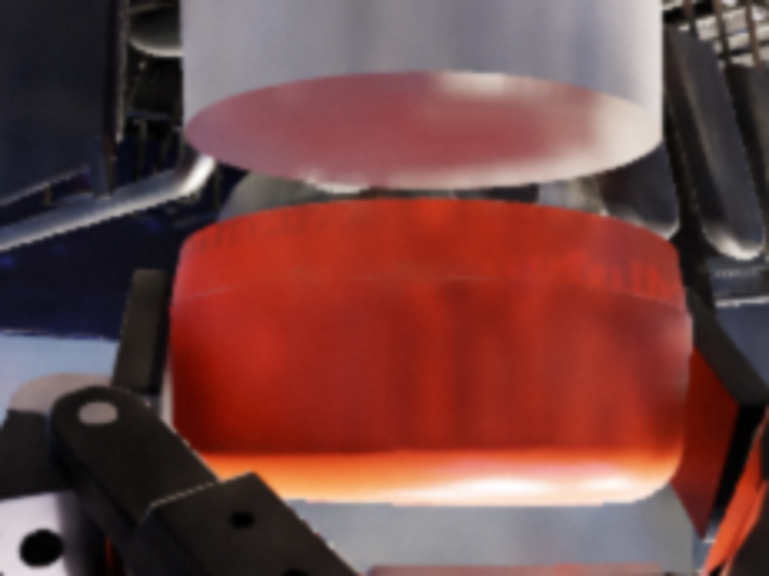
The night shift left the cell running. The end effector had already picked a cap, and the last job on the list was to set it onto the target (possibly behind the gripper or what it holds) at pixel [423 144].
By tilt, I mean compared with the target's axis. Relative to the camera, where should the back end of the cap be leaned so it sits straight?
Away from the camera

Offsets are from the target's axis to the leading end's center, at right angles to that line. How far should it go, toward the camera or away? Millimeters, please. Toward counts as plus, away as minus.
+9.1 mm

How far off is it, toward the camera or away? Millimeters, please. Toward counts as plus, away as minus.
-9.1 mm

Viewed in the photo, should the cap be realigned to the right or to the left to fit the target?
Left

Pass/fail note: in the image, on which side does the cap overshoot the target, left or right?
Right
